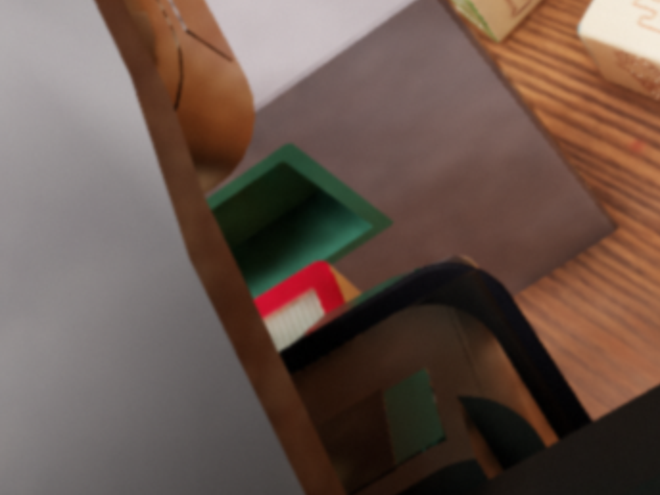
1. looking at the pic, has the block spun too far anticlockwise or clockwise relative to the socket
clockwise
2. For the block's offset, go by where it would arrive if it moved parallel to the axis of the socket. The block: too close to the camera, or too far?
Too close
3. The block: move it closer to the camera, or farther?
Farther
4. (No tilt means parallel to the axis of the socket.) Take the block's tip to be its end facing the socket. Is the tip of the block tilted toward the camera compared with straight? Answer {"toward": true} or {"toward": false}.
{"toward": false}
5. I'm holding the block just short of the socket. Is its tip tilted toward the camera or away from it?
Away from the camera.
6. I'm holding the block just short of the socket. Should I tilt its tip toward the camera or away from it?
Toward the camera.
